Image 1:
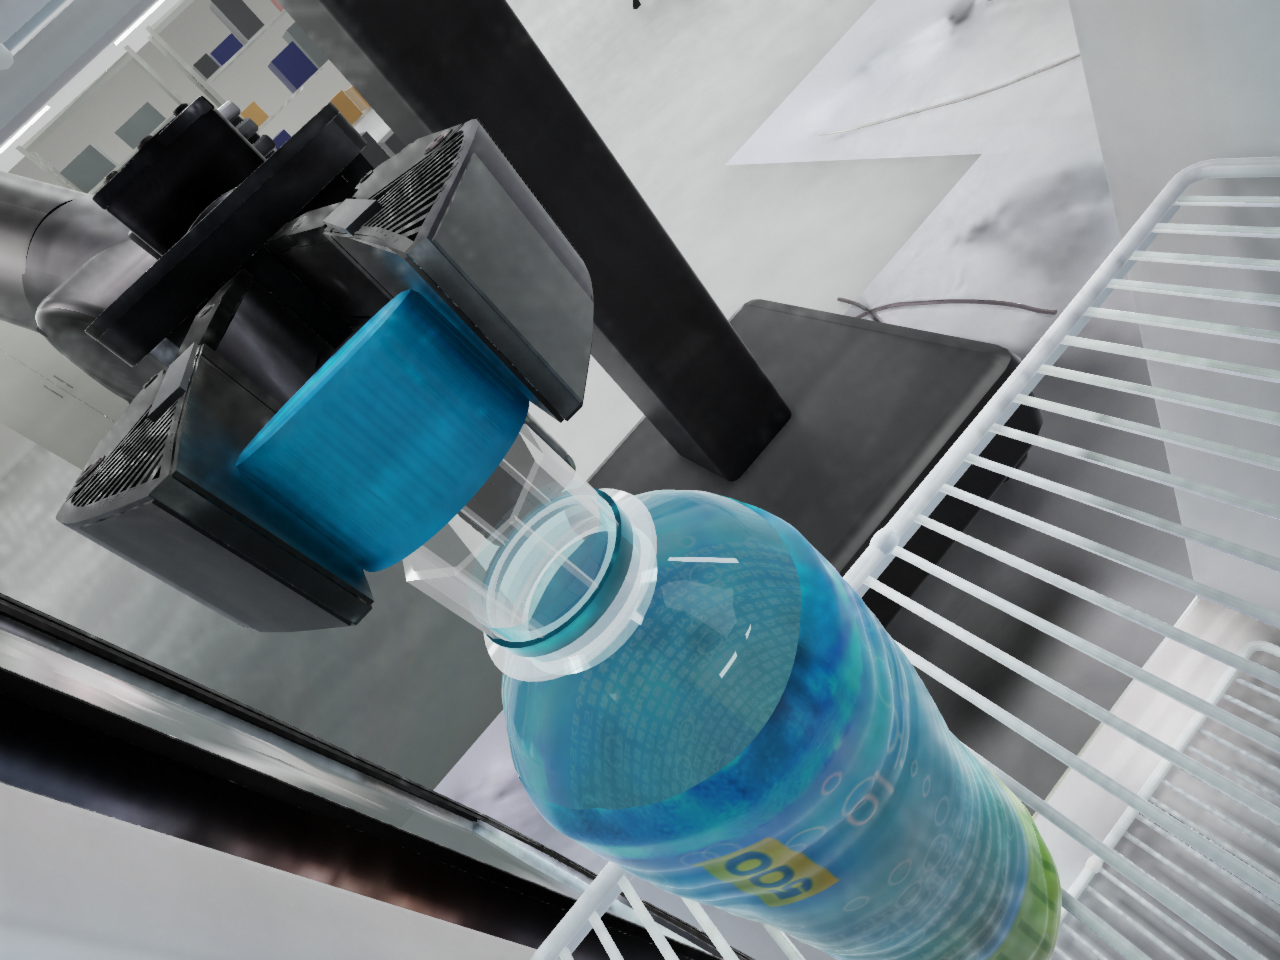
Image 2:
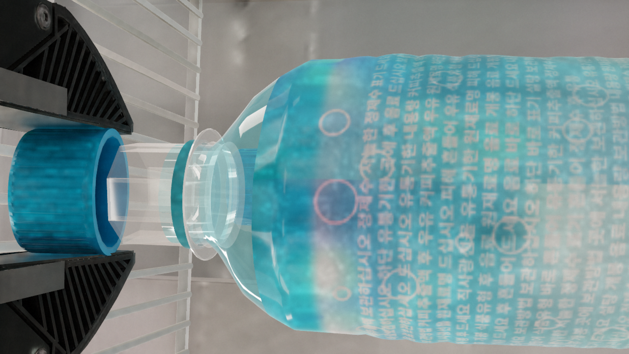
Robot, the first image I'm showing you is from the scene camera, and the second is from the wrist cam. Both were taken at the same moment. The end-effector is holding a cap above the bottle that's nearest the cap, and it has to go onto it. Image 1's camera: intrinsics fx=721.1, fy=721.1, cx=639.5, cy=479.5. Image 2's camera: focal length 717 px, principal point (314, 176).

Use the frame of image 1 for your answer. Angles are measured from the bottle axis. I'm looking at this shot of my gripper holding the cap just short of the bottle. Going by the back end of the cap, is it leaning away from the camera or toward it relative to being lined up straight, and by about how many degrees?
Away from the camera, 11.0°
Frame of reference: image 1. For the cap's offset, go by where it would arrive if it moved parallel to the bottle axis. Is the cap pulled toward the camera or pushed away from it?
pushed
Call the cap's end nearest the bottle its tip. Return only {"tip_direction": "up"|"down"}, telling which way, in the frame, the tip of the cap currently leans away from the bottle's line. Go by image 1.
{"tip_direction": "down"}
